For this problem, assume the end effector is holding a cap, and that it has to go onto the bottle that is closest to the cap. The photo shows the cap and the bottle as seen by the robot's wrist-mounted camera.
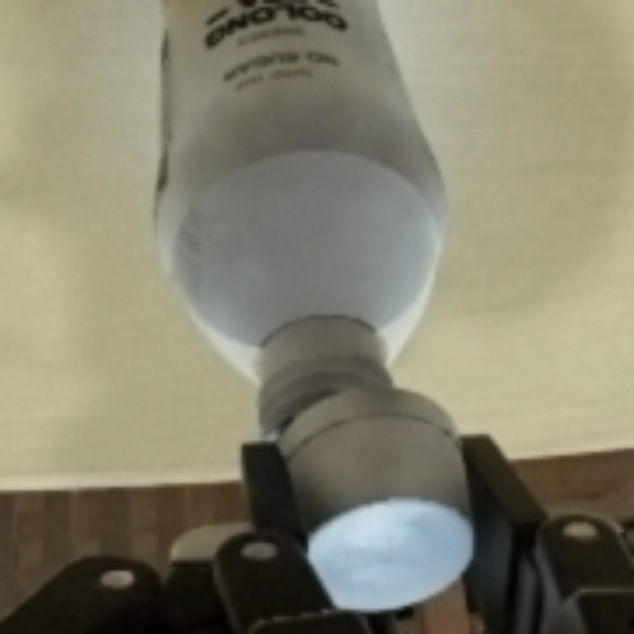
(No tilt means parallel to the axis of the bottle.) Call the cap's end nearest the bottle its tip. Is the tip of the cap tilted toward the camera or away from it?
away

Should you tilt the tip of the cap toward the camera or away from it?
toward

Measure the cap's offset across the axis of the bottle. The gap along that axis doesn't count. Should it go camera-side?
No.

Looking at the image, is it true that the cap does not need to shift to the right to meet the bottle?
Yes
